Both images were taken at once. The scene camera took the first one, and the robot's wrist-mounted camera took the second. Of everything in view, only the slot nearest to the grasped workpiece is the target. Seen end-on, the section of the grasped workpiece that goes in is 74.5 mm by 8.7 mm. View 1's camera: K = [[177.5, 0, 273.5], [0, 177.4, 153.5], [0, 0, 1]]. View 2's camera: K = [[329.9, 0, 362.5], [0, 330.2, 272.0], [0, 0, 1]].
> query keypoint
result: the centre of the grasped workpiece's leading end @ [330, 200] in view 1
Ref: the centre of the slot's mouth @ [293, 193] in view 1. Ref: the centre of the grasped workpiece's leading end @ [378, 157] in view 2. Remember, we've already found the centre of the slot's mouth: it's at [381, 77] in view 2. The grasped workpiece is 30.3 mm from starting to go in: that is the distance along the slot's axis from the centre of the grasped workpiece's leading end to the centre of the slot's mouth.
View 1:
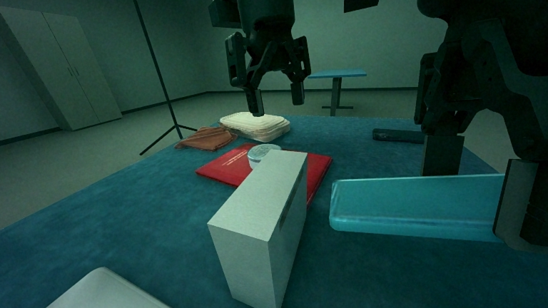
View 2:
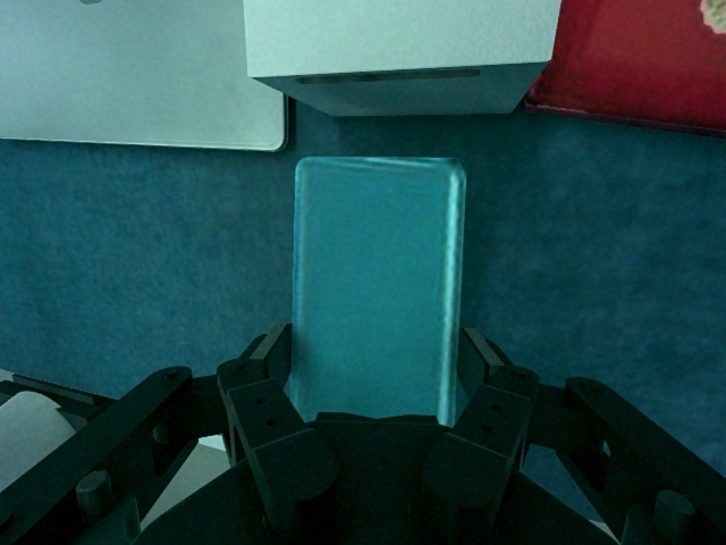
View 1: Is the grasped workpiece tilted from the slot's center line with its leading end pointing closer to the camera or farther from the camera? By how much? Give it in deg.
farther, 3°

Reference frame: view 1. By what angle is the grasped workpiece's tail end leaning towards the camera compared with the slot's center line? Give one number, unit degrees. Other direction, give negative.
3

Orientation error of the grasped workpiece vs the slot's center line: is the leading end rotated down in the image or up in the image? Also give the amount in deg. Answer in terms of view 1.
down, 12°

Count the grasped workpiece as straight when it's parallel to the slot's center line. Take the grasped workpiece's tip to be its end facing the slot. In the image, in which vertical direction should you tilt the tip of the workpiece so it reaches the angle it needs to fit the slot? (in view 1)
Up

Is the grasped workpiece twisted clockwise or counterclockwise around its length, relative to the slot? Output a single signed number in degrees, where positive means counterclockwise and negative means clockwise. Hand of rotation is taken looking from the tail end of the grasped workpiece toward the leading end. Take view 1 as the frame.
-15
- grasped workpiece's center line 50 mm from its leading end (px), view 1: [404, 198]
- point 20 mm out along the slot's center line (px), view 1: [317, 197]
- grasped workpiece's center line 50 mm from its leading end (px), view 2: [378, 273]
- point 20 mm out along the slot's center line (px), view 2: [379, 130]
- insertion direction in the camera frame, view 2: [0.03, -0.96, -0.28]
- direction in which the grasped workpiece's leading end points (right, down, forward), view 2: [-0.01, -1.00, -0.07]
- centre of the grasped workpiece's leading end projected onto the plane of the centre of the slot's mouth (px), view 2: [381, 77]
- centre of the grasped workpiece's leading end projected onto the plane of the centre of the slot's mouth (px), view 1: [293, 193]
